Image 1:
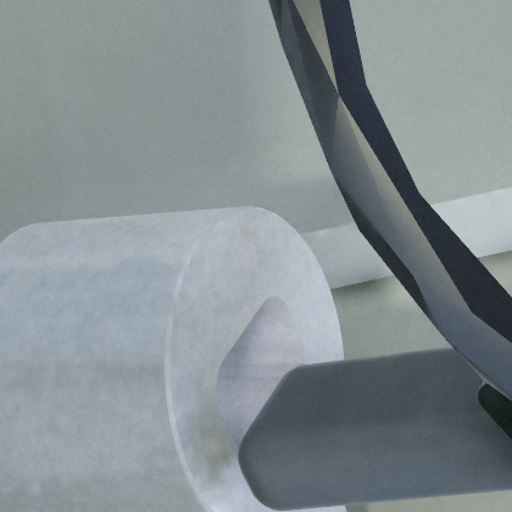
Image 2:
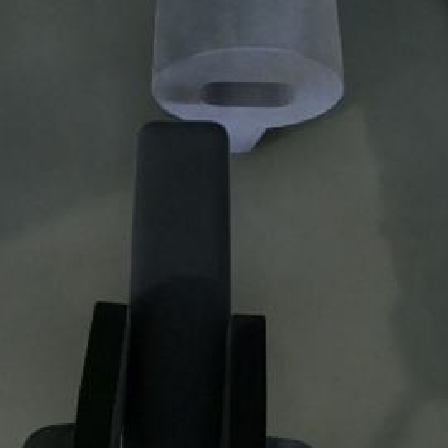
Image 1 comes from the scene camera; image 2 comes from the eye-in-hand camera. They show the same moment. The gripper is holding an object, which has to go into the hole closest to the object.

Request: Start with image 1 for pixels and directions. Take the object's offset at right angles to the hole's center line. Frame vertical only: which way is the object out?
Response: Toward the bottom

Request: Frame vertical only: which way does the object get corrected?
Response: Toward the top

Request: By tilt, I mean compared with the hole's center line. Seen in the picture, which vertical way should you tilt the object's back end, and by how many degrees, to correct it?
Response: Down, 3.7°

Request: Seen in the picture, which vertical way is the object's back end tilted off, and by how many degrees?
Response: Up, 3.7°

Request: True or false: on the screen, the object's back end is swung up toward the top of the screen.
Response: True

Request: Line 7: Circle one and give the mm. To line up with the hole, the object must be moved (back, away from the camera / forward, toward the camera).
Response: Back, away from the camera, 13.9 mm

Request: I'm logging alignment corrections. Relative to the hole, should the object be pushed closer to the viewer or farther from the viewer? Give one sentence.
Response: It should be pushed farther from the viewer.
